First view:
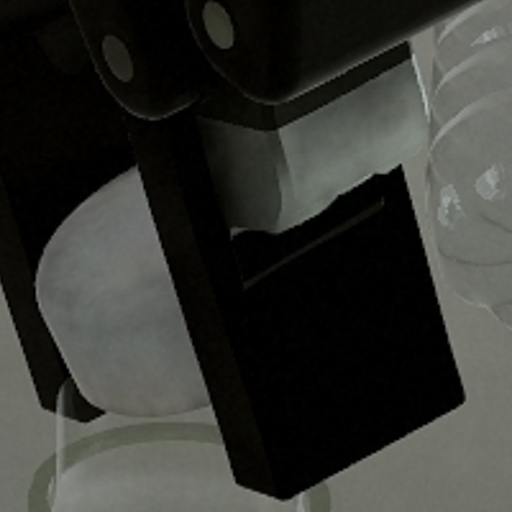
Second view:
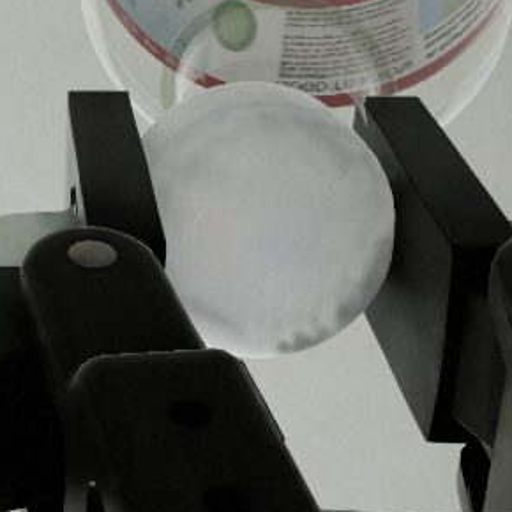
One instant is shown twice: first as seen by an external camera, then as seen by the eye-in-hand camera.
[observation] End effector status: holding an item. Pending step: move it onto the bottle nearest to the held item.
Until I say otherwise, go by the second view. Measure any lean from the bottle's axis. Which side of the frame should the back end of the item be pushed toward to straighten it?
Left
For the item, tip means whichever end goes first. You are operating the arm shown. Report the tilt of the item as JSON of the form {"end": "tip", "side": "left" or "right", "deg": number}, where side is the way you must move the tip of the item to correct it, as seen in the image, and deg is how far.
{"end": "tip", "side": "right", "deg": 12}
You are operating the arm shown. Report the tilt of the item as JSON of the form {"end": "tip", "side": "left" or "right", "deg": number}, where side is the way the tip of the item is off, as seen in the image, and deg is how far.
{"end": "tip", "side": "left", "deg": 12}
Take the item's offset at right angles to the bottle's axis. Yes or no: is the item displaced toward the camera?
No
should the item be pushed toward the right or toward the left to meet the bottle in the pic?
toward the right
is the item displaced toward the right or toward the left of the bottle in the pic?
toward the left
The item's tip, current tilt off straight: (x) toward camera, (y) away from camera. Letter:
y
